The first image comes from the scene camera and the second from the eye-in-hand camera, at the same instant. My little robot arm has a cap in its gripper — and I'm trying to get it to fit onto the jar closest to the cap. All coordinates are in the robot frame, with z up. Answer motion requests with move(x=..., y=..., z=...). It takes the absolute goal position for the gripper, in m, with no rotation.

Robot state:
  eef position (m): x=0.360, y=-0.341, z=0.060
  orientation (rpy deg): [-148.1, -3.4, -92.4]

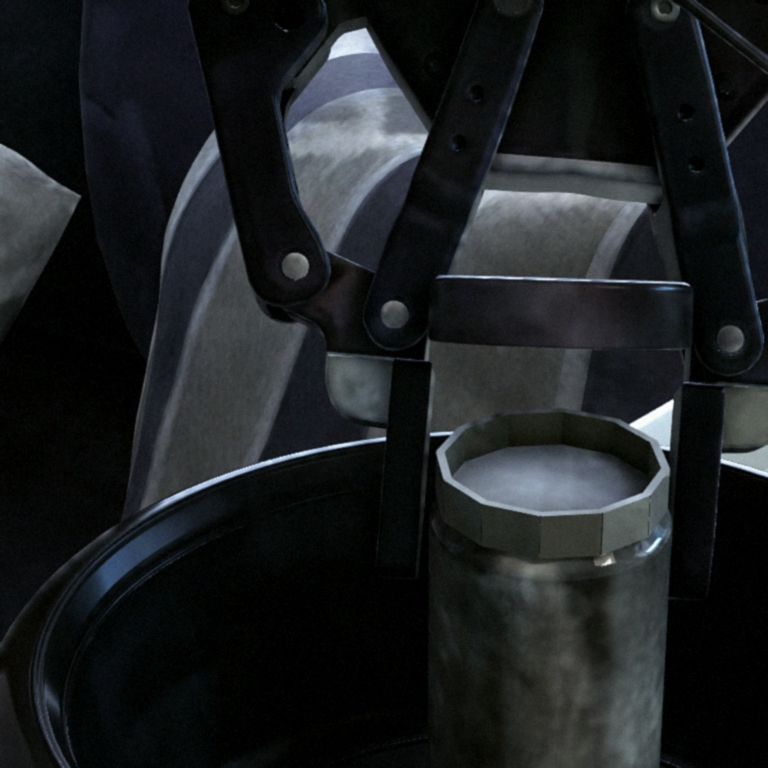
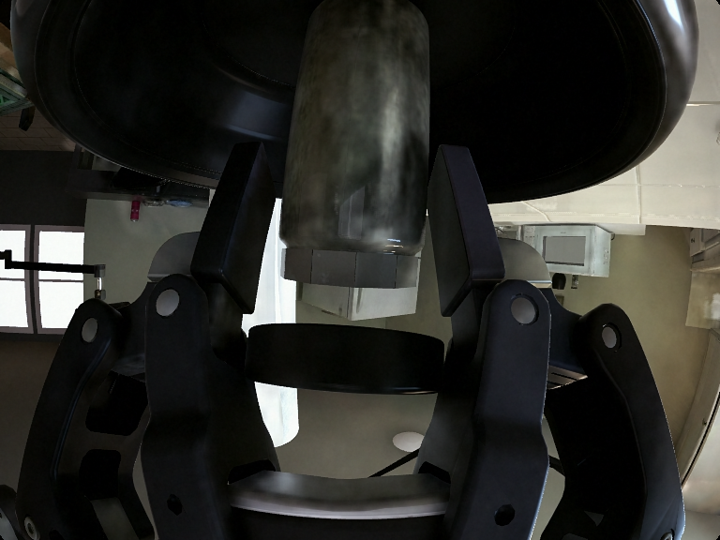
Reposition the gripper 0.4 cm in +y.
move(x=0.360, y=-0.337, z=0.060)
